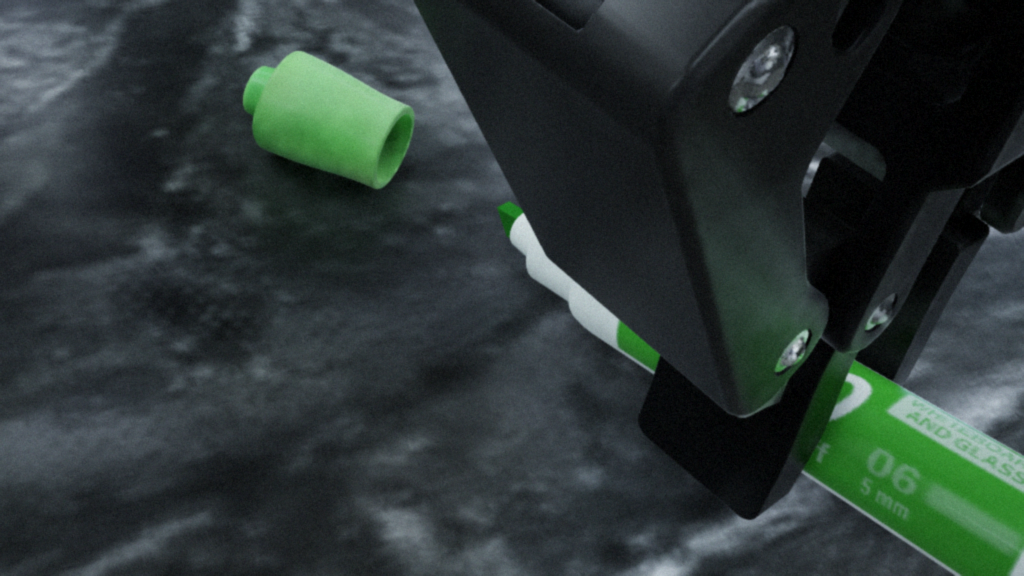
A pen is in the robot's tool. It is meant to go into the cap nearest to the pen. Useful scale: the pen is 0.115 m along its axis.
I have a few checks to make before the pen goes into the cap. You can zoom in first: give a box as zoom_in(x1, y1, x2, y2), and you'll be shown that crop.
zoom_in(330, 10, 620, 300)
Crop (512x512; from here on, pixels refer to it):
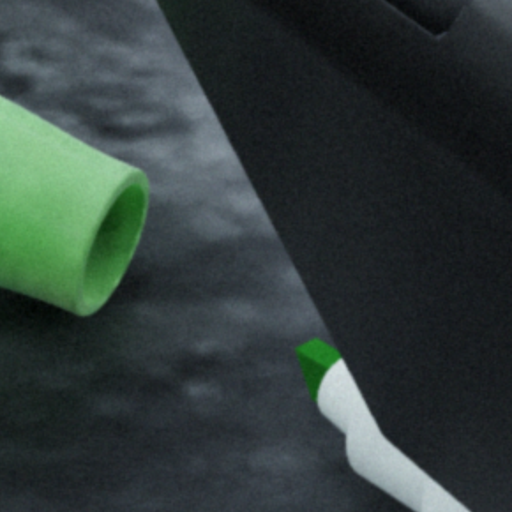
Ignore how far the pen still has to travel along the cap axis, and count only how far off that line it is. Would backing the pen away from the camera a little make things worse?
No
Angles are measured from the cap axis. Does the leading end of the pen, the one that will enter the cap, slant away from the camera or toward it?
away
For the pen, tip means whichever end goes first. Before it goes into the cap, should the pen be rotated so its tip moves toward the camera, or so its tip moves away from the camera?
It should be rotated so its tip moves toward the camera.
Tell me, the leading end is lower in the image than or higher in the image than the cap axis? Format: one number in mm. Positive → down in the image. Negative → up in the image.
2
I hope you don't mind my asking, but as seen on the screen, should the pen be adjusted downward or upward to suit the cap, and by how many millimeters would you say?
Upward, 2 mm
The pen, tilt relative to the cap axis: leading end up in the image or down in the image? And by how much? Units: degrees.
Up, 6°
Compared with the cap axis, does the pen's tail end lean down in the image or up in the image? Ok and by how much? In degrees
Down, 6°
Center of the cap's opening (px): [113, 244]
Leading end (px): [305, 355]
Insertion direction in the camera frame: [-0.90, -0.40, 0.17]
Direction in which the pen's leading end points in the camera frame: [-0.68, -0.45, 0.58]
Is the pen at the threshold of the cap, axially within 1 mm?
No
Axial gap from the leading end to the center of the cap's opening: 23 mm
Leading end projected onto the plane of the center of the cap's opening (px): [90, 262]
